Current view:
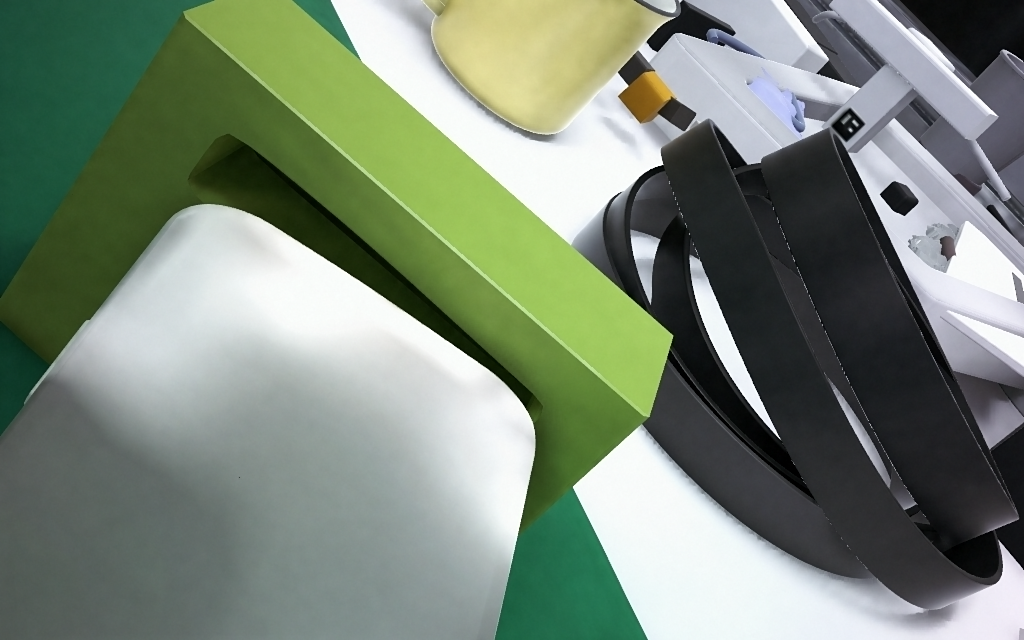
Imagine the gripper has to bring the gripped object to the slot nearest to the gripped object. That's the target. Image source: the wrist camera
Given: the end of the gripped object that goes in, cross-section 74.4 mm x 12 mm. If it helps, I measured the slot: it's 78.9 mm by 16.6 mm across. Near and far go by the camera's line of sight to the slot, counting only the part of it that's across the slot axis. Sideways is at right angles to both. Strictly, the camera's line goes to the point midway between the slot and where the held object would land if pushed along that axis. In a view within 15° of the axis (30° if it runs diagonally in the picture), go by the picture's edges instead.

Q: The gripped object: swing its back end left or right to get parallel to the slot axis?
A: Left
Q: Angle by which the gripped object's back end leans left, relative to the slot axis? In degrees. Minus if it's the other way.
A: -11
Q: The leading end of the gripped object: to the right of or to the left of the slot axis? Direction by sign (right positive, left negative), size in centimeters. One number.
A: 0.21
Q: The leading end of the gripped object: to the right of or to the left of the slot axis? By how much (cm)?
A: 0.21 cm right
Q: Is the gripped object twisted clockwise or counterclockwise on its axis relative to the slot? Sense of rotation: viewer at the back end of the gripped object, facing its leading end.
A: Counterclockwise
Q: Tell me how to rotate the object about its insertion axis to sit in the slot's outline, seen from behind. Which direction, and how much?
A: Clockwise, 2 degrees
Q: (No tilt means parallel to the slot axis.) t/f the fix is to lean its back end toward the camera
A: true
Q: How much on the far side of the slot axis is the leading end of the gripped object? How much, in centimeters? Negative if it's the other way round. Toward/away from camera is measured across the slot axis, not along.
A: -0.27
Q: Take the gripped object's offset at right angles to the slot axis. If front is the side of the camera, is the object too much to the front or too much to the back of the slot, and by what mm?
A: Too much to the front, 2.7 mm.
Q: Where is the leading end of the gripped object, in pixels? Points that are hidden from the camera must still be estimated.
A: (367, 311)
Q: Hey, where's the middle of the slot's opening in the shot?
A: (367, 295)
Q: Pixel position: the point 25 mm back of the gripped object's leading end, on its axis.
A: (329, 399)
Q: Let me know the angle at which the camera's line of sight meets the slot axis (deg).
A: 31
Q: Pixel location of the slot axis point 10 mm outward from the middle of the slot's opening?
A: (348, 316)
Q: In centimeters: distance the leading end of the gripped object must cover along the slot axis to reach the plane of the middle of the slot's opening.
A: 0.88 cm
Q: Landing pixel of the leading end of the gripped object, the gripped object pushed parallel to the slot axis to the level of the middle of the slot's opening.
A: (384, 293)
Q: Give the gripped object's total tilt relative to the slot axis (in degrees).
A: 12
